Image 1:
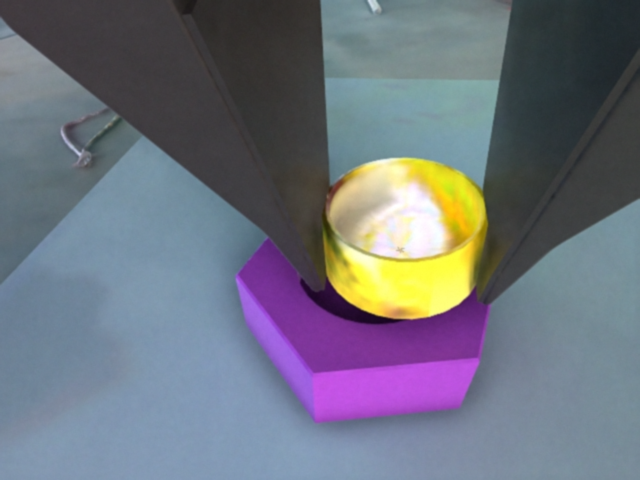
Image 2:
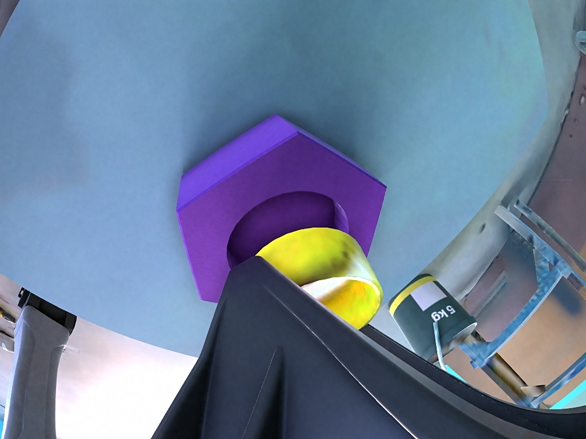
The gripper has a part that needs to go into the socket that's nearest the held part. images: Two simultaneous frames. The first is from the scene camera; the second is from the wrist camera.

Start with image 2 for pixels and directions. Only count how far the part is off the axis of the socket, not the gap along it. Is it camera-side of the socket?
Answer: No.
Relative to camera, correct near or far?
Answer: Near
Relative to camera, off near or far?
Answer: Far
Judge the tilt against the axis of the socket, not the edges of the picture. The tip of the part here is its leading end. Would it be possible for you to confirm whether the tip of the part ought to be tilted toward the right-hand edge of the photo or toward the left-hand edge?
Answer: It ought to be tilted toward the left-hand edge.
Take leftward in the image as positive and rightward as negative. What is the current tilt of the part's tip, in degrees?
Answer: -5°
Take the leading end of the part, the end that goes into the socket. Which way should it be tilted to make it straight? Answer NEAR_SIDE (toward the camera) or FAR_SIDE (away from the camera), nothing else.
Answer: NEAR_SIDE
